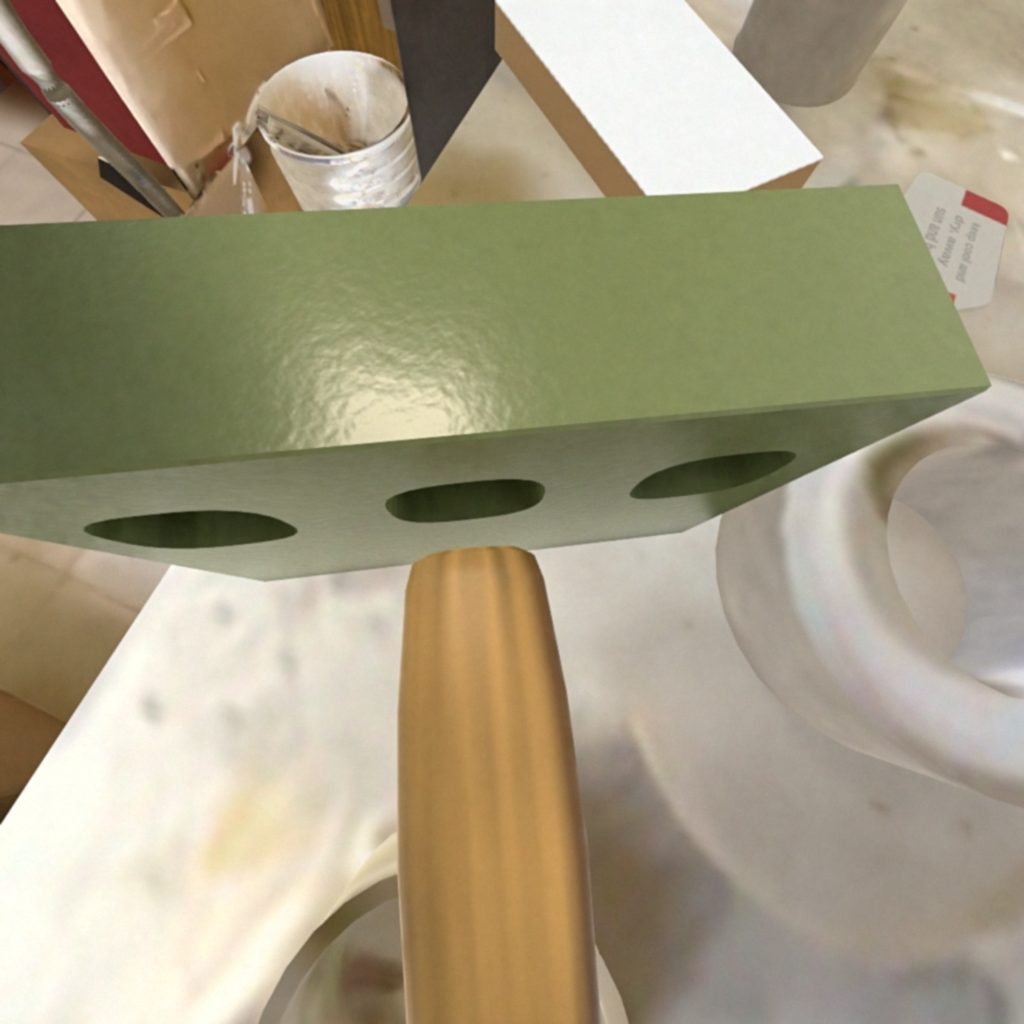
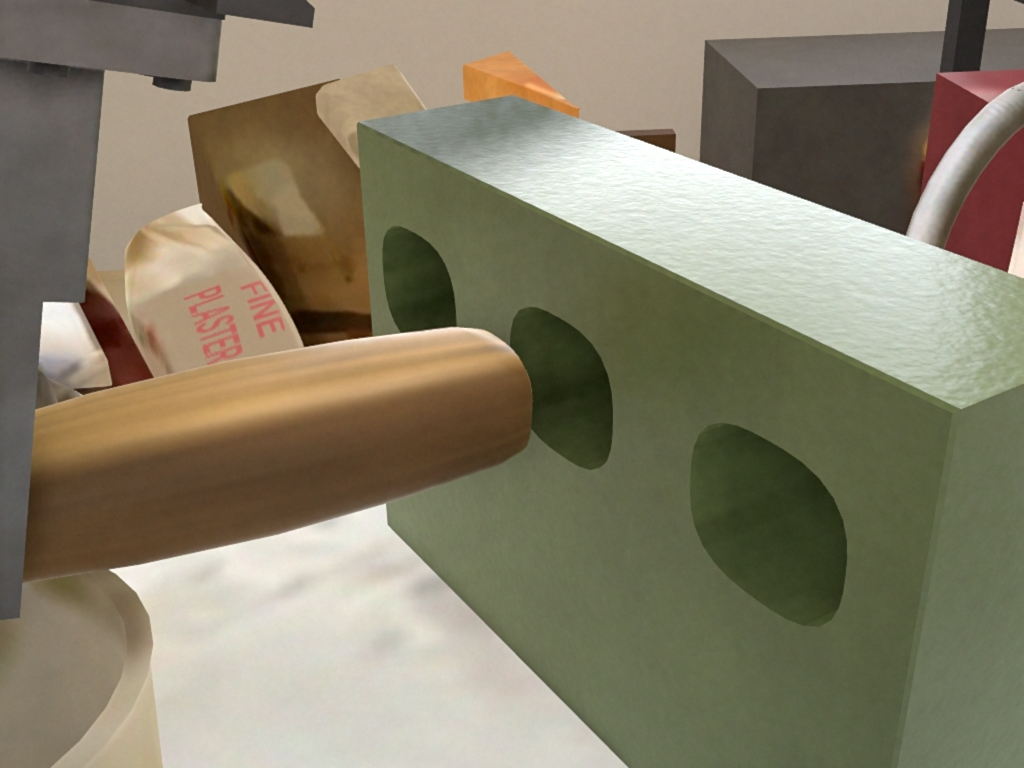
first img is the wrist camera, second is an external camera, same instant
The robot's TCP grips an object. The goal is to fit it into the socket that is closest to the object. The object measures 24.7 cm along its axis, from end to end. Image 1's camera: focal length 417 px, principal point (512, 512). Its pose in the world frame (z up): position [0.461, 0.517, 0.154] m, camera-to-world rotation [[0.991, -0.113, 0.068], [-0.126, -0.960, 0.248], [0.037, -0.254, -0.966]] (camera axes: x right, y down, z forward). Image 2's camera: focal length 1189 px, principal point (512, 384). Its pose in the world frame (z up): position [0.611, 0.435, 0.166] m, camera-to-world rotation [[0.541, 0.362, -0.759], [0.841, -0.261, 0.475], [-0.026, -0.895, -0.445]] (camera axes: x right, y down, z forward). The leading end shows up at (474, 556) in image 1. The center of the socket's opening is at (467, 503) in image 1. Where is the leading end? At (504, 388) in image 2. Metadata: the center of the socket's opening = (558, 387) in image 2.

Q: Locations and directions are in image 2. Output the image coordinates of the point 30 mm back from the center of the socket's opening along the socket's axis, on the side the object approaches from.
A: (407, 435)
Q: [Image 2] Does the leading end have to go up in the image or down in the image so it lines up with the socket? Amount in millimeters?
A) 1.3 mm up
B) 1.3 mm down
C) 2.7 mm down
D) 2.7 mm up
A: C
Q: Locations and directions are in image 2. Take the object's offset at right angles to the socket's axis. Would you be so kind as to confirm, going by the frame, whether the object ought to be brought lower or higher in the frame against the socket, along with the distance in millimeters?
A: Lower, 2.7 mm
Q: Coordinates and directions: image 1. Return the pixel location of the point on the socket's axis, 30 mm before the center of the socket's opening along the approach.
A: (483, 658)
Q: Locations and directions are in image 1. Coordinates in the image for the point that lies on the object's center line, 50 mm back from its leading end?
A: (496, 878)
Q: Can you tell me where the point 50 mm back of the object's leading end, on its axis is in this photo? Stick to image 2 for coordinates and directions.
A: (215, 454)
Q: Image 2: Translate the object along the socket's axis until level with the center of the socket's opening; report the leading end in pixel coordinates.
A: (559, 371)
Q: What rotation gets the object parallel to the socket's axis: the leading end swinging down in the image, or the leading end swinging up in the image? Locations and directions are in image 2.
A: Up
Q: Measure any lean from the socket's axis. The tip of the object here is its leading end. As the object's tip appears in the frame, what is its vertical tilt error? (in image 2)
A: Tip tilted down
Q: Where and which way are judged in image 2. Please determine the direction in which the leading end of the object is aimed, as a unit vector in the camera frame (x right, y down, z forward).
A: [0.86, -0.20, 0.47]
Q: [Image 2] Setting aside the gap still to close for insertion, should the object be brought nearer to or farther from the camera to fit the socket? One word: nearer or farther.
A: farther
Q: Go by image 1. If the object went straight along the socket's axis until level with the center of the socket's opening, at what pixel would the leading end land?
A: (468, 498)
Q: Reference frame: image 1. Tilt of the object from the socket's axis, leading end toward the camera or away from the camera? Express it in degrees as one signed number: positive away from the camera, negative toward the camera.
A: 3
